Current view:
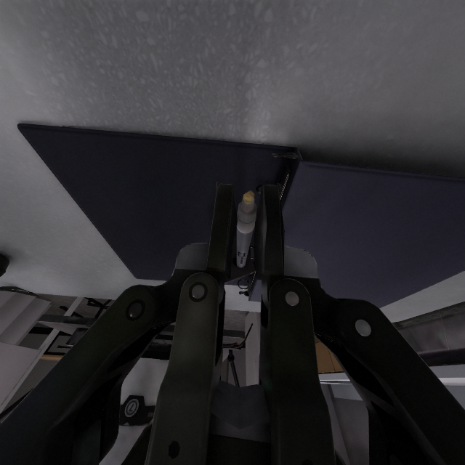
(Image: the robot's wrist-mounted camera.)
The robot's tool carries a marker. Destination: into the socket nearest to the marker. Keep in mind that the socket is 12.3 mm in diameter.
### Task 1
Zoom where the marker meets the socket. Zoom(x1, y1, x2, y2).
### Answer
zoom(190, 210, 290, 310)
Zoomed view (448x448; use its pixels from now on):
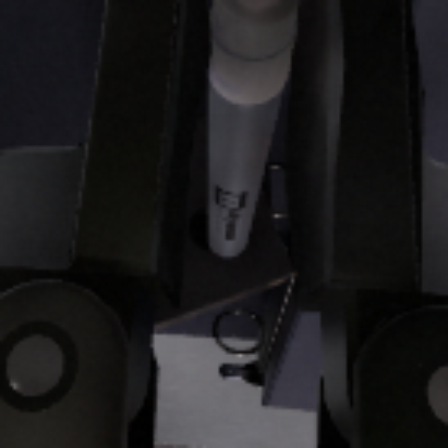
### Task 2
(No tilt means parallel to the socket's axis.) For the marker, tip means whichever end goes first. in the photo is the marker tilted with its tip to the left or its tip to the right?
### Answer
right
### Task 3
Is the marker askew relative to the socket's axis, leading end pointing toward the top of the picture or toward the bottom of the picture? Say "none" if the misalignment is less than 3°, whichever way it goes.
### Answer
none
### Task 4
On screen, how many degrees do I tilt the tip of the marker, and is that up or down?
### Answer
2°, up
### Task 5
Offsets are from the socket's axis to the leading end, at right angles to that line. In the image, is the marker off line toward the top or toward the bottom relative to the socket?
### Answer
Toward the bottom
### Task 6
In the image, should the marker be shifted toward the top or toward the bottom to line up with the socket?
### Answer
Toward the top
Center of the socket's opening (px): [212, 228]
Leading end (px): [227, 238]
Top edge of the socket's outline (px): [212, 205]
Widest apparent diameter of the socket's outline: 46 px
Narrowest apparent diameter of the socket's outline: 45 px
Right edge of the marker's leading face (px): [247, 238]
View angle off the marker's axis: 13°
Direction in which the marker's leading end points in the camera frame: [0.02, 0.41, 0.91]
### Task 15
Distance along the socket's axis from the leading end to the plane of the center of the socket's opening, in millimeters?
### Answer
Hard to tell when looking along the axis: probably 0 to 18 mm. A look from the side would help.
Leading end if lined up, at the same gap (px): [212, 227]
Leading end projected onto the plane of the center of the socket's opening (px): [227, 239]
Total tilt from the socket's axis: 5°
